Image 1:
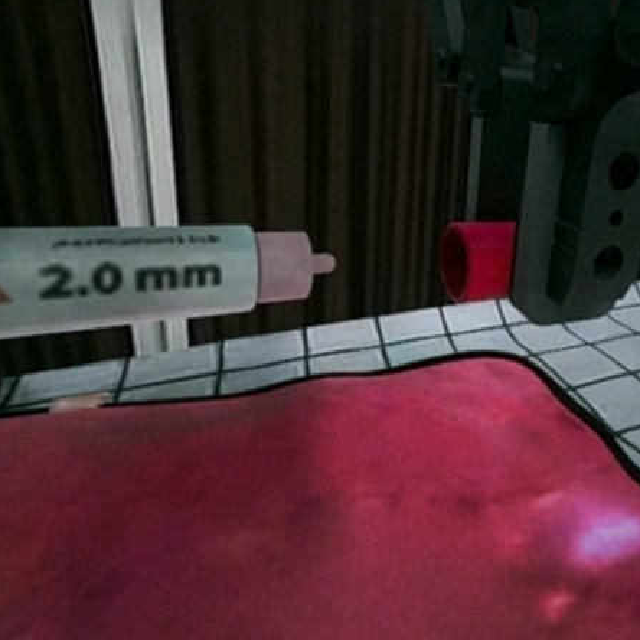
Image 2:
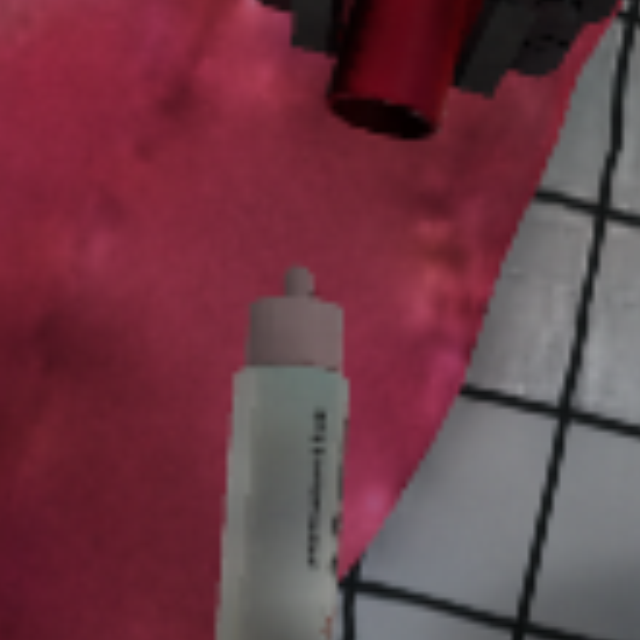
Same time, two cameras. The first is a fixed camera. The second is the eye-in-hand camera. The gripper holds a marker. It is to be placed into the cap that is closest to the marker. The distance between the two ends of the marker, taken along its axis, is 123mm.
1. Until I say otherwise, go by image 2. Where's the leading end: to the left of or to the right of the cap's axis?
Left
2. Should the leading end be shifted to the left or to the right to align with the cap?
Right
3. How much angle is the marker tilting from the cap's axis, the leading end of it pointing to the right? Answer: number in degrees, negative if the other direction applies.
-11
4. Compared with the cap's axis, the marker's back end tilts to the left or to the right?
Right
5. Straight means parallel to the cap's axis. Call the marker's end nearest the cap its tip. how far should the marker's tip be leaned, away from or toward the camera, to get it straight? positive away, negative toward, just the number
-5°
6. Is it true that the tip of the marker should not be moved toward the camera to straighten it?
No
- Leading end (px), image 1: (334, 262)
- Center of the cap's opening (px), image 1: (453, 263)
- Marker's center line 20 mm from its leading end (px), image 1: (220, 269)
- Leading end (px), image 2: (299, 265)
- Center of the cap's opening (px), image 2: (381, 118)
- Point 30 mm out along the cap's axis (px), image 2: (328, 326)
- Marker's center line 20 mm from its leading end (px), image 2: (290, 412)
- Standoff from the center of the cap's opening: 23 mm
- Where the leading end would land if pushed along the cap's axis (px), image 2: (340, 108)
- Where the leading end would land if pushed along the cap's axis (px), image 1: (443, 255)
